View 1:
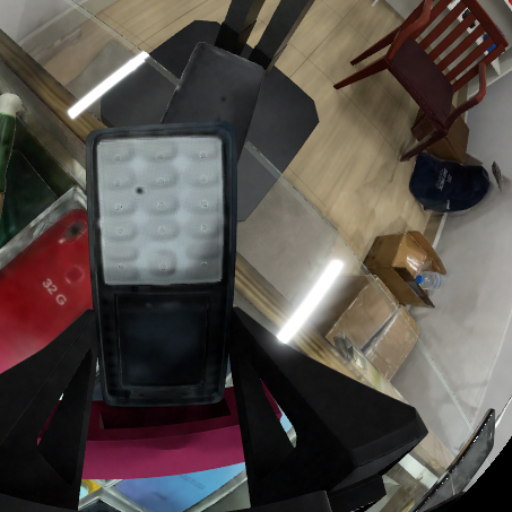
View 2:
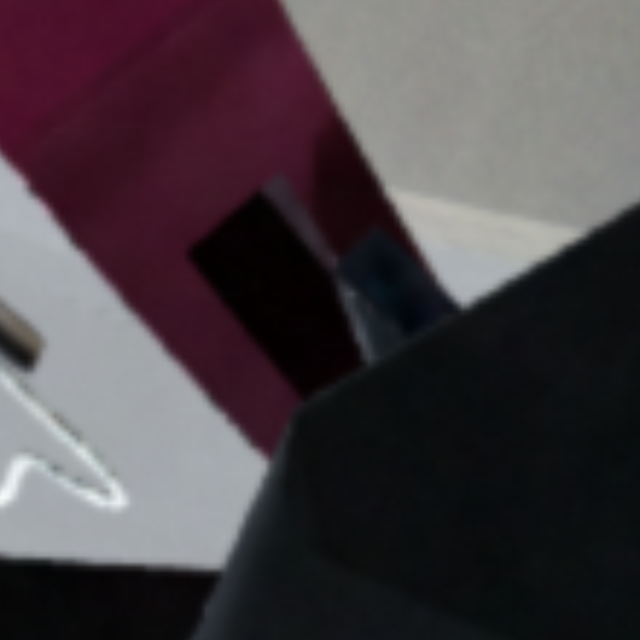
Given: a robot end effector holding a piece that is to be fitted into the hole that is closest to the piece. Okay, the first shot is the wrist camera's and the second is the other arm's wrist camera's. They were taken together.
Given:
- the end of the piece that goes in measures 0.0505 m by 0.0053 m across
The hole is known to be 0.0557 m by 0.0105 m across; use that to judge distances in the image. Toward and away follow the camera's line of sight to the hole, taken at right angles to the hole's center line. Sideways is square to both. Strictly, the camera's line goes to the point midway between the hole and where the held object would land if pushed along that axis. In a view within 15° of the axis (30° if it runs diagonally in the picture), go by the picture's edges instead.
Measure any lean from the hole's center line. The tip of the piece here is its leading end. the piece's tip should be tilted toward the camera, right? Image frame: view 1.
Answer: no
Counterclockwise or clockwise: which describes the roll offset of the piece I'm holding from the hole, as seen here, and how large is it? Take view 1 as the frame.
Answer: Clockwise, 6°.
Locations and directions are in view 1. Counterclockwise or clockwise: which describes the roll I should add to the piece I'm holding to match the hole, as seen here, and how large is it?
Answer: Counterclockwise, 6°.
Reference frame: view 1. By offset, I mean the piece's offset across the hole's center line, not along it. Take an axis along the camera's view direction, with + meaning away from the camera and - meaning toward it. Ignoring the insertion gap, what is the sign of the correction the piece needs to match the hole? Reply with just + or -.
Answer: -
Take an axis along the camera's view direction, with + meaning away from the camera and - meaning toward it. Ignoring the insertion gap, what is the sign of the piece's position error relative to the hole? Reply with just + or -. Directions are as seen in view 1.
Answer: +
